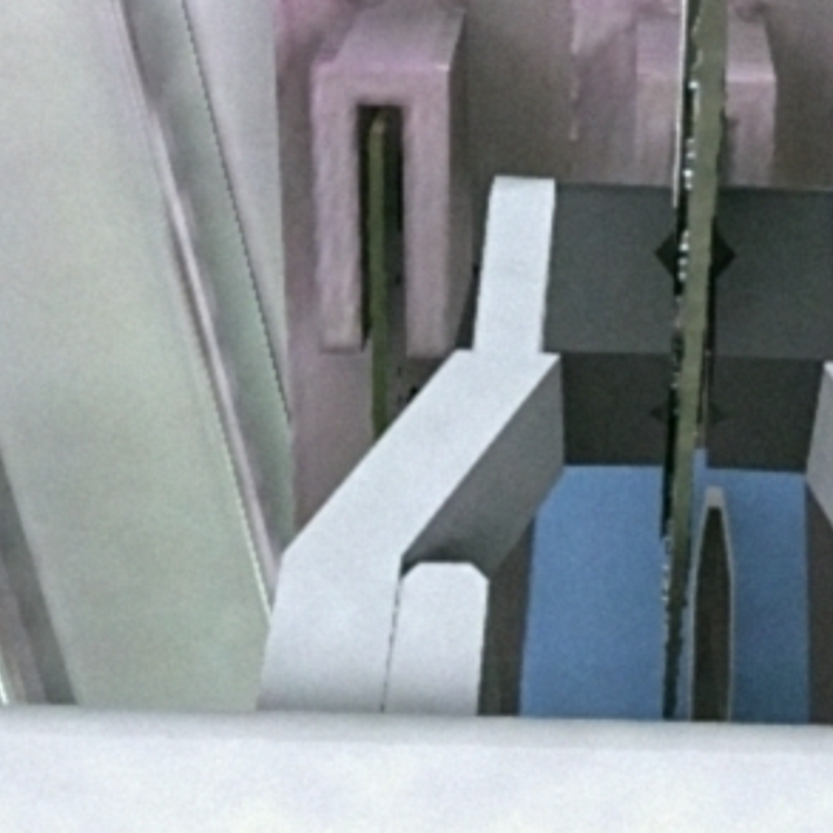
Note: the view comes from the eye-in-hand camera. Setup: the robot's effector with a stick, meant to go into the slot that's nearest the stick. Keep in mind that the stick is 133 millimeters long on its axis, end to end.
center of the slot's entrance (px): (711, 639)
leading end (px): (672, 577)
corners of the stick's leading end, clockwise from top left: (670, 449), (681, 449), (674, 718), (662, 718)
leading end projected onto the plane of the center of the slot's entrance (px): (671, 597)
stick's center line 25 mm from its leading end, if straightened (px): (676, 468)

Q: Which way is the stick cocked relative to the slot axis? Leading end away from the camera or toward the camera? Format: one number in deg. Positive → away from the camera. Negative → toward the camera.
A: +1

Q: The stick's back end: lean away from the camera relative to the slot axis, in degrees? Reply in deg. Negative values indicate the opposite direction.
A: -1

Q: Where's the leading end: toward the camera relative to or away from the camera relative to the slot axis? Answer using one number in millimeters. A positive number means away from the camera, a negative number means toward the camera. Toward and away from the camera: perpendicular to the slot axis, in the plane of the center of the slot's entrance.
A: +4.6

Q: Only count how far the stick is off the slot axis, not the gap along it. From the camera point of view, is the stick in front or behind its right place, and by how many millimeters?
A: Behind, 4.6 mm

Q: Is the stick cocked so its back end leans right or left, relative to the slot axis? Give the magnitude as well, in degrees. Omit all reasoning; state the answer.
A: 1° right

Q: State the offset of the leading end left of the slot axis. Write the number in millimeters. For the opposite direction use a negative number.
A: +4.6
